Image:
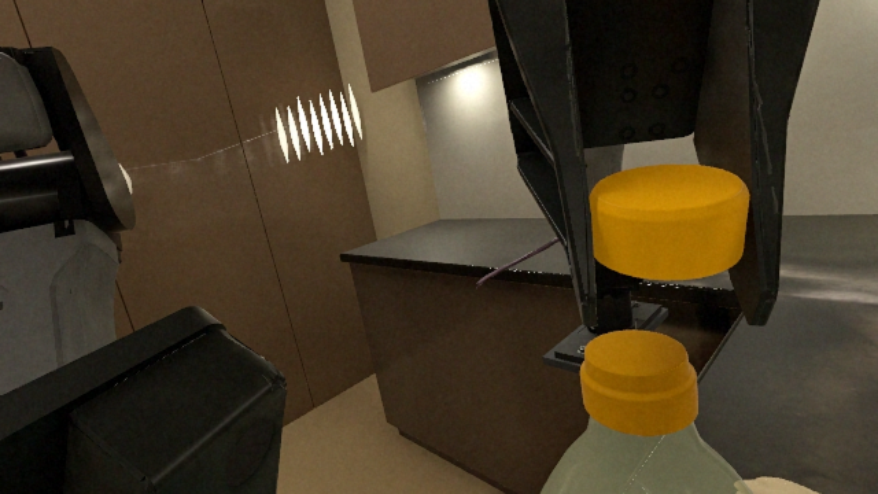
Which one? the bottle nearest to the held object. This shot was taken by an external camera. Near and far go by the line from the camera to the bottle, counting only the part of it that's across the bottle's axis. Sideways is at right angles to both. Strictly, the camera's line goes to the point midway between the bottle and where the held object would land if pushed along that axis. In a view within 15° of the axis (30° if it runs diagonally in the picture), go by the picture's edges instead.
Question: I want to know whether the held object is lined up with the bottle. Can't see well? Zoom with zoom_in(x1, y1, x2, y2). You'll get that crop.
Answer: zoom_in(450, 104, 840, 494)
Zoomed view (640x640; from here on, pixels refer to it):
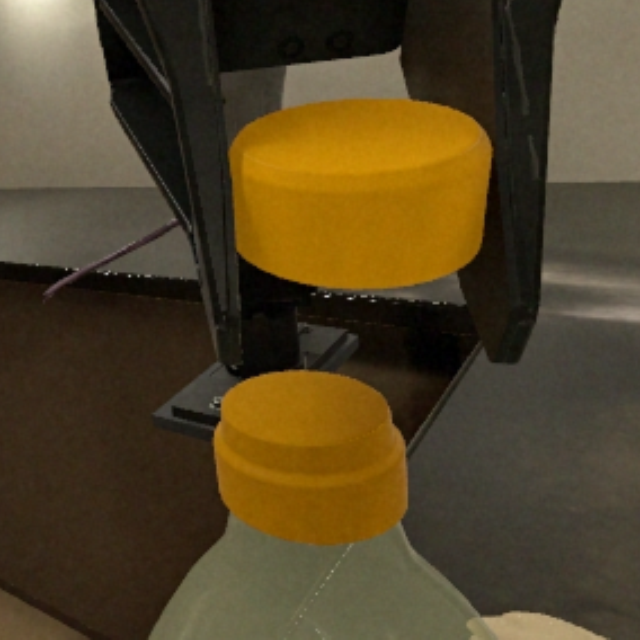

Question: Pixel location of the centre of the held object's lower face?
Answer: (348, 233)

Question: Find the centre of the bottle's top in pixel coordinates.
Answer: (301, 403)

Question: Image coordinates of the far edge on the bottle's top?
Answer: (300, 369)

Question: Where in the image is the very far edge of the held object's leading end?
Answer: (342, 189)

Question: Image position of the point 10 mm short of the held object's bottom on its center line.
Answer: (349, 171)

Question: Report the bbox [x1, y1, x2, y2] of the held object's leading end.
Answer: [232, 189, 481, 290]

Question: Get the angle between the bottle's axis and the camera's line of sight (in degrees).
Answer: 62

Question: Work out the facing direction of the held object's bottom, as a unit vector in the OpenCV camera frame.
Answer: [0.19, 0.89, 0.41]

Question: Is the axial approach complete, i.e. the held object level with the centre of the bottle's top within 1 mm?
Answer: No

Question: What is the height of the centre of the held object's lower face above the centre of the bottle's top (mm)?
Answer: 33.1

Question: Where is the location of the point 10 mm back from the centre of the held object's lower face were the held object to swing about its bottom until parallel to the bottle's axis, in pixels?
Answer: (343, 167)

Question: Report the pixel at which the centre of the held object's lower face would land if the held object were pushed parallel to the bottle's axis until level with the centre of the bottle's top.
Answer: (362, 433)

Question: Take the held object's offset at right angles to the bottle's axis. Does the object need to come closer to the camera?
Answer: No.

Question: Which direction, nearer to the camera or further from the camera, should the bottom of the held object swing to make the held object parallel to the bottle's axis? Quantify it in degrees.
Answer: 11° nearer

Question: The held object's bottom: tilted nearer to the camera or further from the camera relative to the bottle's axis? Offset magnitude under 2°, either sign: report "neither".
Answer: Further

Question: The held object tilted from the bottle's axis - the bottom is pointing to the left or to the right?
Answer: Left

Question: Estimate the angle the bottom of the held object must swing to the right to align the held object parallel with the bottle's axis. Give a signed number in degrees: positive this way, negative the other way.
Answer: 4

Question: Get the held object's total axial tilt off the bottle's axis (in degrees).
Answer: 12
